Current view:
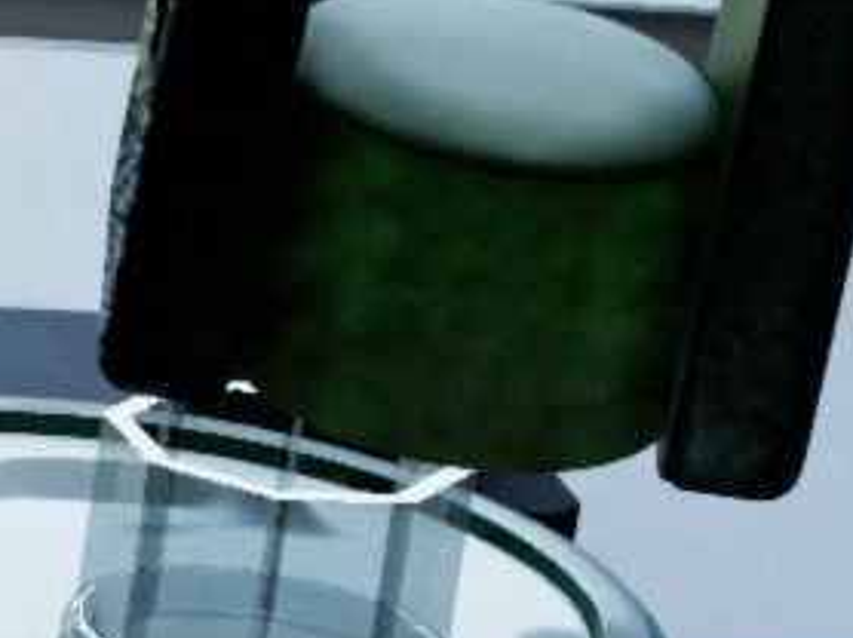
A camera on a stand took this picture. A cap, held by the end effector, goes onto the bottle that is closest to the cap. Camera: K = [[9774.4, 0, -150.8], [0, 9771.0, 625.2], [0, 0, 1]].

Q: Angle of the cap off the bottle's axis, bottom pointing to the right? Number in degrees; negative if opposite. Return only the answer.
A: -2

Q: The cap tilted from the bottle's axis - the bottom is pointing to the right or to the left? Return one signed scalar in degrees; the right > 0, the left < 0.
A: -2

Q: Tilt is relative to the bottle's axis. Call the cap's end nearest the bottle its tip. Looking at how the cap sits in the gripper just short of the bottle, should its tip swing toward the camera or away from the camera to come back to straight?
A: Its tip should swing 7° toward the camera.

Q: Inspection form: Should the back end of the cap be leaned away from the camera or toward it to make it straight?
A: The back end should be leaned 7° away from the camera.

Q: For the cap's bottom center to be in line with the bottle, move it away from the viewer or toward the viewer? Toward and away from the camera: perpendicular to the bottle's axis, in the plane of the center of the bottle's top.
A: Toward

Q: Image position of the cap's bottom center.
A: (448, 369)

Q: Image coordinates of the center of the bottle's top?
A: (290, 441)

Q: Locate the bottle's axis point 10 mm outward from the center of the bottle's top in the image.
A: (317, 268)

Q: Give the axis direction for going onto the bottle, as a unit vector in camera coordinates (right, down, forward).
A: [-0.13, 0.93, 0.33]

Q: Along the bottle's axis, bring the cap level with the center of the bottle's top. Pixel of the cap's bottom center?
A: (436, 445)
